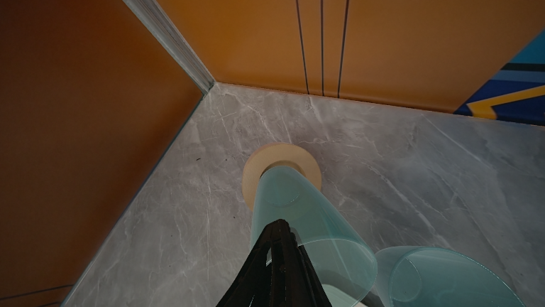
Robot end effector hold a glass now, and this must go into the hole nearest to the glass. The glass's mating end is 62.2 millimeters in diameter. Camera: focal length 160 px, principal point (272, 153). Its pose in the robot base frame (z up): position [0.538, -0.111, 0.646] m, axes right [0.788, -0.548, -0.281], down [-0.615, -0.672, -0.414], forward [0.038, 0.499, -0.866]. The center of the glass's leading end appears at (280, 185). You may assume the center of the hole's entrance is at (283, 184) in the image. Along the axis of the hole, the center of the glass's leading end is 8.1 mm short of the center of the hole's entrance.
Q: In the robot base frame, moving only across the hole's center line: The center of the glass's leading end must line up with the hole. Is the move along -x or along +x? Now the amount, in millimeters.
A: 3.6 mm +x
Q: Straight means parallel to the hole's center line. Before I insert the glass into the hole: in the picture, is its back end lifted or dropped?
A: Dropped
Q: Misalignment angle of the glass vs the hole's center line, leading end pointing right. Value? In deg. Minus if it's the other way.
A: 0.5
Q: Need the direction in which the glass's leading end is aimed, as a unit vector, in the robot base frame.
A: [0.14, 0.77, -0.62]
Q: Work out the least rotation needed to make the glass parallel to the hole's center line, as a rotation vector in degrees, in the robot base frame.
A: [-10, 6, 5]
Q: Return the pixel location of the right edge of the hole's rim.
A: (306, 183)
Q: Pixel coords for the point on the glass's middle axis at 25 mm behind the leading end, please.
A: (284, 197)
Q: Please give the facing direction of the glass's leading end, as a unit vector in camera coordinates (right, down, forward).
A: [-0.14, -0.35, 0.93]
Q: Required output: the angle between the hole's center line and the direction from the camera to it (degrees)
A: 22.6
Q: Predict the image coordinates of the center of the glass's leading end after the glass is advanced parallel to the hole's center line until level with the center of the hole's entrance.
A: (279, 183)
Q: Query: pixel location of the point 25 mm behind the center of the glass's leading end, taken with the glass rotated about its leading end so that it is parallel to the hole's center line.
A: (284, 193)
